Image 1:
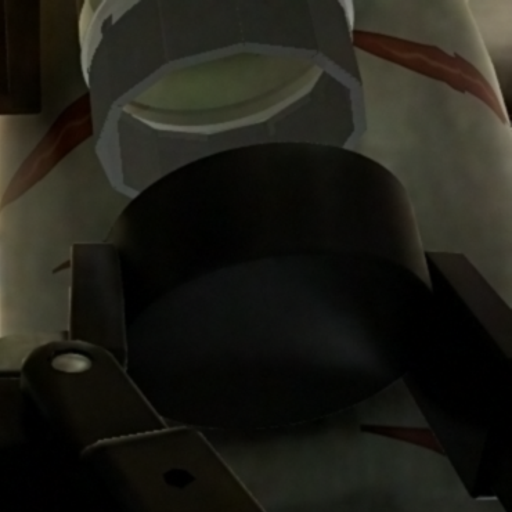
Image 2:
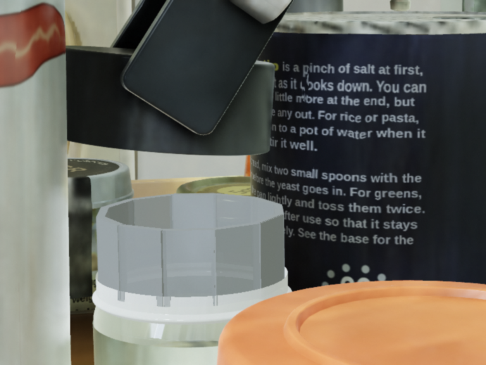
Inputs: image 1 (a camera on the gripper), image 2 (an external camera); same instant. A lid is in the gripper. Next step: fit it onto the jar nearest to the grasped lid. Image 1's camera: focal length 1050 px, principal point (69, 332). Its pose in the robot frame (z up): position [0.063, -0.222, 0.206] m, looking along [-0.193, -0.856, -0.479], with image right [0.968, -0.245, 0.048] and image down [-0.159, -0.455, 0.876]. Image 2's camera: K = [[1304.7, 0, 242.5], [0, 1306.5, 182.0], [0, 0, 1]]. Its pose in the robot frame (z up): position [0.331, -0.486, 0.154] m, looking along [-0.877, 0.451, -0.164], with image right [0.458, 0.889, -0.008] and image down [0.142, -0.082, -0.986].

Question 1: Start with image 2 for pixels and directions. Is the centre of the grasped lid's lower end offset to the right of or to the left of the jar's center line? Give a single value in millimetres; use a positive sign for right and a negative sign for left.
-6.9
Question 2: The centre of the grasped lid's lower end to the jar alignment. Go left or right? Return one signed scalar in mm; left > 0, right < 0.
-6.9
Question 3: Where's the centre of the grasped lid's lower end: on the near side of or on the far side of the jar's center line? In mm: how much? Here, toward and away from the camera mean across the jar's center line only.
near side, 4.0 mm
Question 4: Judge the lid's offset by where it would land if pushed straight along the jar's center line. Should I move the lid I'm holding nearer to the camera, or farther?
I should move it farther.
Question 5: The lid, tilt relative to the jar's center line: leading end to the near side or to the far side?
near side
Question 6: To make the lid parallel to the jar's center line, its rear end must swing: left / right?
left
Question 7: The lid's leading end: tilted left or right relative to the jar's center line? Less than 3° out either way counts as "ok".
left
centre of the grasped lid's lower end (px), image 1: (254, 250)
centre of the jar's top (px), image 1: (231, 141)
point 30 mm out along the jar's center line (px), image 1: (256, 300)
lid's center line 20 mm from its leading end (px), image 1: (272, 353)
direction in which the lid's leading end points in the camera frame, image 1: [-0.03, -0.82, 0.57]
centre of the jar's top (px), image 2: (190, 209)
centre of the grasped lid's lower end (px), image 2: (159, 142)
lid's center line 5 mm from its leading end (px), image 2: (161, 120)
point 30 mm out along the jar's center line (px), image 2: (188, 80)
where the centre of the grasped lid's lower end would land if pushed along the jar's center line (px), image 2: (160, 213)
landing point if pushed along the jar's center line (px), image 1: (241, 168)
